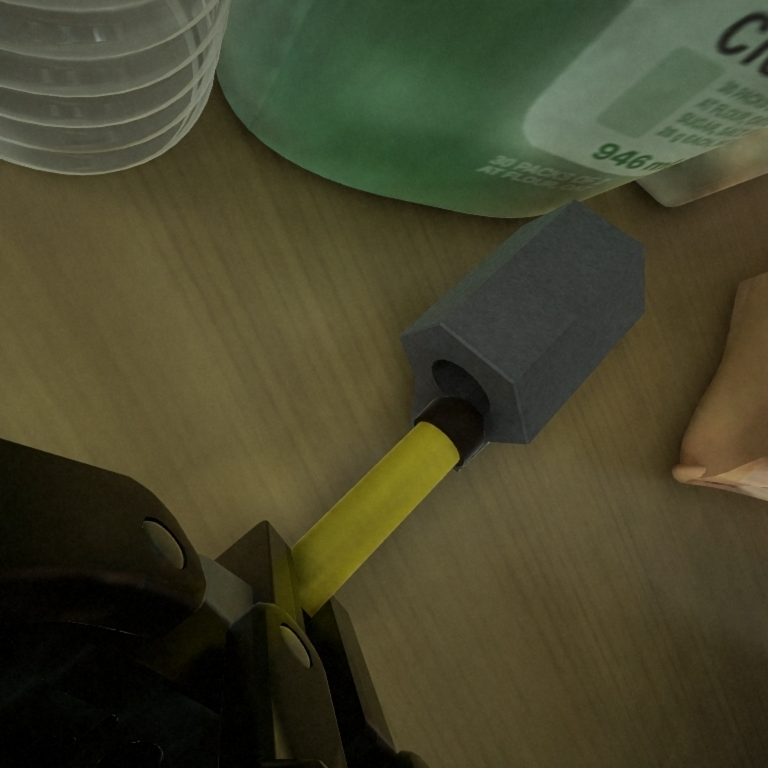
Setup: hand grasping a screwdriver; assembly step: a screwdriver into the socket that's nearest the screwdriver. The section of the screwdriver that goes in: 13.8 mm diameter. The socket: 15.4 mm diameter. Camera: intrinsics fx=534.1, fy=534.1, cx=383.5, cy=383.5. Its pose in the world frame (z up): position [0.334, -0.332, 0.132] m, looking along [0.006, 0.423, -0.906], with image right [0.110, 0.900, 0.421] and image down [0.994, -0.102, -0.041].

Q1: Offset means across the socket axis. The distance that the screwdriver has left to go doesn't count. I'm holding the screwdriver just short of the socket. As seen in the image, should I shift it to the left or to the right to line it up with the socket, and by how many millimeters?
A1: To the left, 4.5 mm
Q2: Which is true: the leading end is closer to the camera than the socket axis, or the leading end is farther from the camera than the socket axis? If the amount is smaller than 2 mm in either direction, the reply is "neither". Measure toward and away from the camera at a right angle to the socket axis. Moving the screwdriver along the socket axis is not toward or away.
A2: farther
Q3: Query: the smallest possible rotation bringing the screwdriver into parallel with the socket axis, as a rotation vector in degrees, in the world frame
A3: [1, 1, 1]
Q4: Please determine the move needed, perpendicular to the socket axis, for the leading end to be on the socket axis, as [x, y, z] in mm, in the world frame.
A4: [-4.7, -3.1, 1.8]
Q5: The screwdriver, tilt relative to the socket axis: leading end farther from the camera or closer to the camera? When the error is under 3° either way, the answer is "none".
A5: none
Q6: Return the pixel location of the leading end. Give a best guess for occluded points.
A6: (466, 413)
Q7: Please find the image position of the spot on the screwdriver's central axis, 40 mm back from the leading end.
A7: (329, 553)
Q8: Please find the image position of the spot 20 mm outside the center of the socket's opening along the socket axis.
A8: (394, 454)
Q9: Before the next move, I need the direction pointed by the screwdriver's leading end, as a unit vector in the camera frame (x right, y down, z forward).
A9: [0.69, -0.62, 0.37]
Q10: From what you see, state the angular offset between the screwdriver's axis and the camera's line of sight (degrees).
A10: 64°
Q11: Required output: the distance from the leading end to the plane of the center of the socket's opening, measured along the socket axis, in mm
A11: 1.3 mm
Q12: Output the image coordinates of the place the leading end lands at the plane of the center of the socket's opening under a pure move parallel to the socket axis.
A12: (470, 409)
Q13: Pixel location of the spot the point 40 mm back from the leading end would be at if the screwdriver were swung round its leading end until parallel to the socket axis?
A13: (329, 554)
